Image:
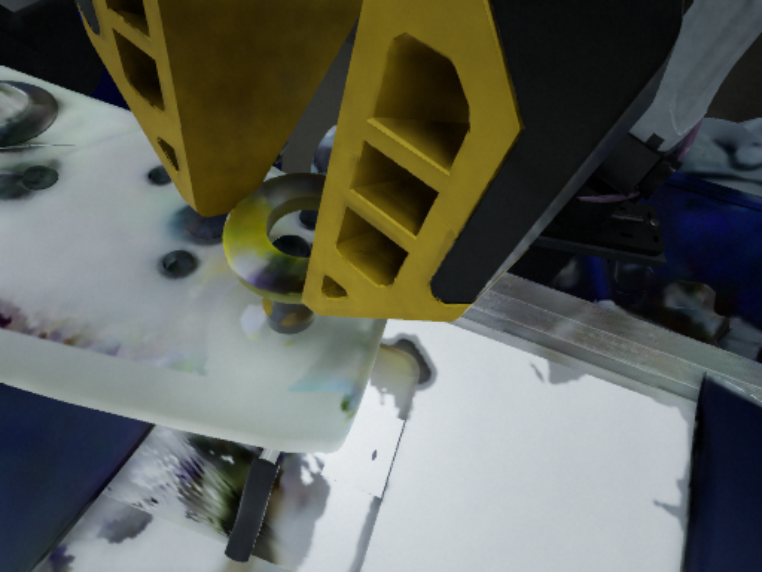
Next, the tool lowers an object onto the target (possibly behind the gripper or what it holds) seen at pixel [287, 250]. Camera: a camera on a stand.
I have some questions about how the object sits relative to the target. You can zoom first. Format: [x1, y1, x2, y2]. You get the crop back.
[200, 120, 440, 360]
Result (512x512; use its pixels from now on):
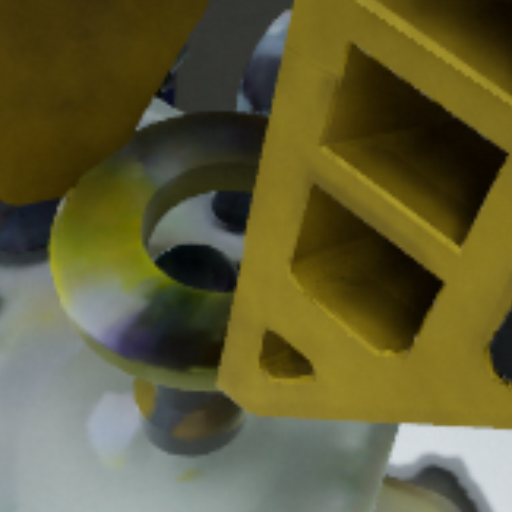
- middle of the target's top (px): (187, 277)
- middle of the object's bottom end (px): (231, 257)
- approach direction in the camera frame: [-0.14, 0.51, 0.85]
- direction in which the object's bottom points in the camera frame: [-0.13, 0.50, 0.86]
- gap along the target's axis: 2 mm
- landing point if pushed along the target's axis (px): (231, 269)
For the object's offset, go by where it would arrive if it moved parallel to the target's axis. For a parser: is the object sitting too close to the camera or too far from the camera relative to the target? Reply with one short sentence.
It is too far from the camera.
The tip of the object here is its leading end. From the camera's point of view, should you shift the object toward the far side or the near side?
The near side
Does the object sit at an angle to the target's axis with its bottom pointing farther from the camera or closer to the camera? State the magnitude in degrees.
1 degree farther
